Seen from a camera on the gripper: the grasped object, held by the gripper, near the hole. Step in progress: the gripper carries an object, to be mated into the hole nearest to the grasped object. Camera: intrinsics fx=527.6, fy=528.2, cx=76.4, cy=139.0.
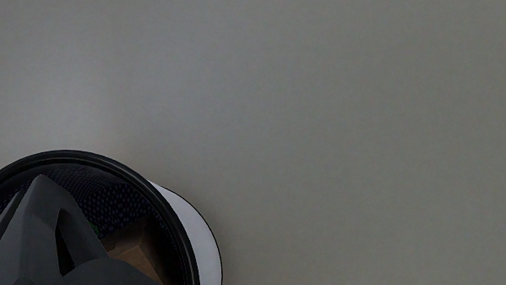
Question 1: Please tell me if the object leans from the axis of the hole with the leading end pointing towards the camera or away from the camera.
Away
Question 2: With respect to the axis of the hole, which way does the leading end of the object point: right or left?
Right
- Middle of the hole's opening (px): (103, 252)
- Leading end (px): (95, 237)
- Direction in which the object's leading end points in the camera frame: [0.70, 0.63, 0.34]
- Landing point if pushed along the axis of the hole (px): (105, 253)
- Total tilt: 24°
